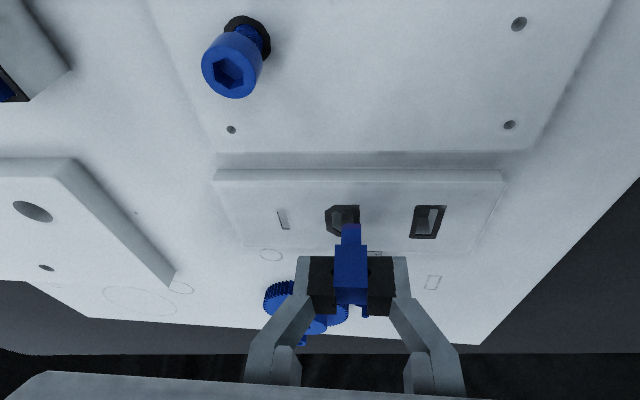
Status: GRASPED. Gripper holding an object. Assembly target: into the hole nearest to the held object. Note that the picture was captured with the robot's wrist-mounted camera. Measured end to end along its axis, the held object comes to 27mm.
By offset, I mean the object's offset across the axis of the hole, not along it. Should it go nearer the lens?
No
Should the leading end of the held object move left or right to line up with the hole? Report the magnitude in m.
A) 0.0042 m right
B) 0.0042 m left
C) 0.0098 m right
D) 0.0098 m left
B
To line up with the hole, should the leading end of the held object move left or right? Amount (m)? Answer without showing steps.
left, 0.0042 m
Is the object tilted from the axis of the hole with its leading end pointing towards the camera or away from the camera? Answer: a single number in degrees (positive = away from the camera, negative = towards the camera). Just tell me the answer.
-7
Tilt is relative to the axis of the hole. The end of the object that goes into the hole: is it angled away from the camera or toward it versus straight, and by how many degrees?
Toward the camera, 7°
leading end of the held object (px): (351, 233)
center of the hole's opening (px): (342, 221)
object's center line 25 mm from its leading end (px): (351, 291)
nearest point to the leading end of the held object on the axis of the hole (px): (341, 238)
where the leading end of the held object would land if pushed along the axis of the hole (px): (352, 215)
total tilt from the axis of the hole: 7 deg
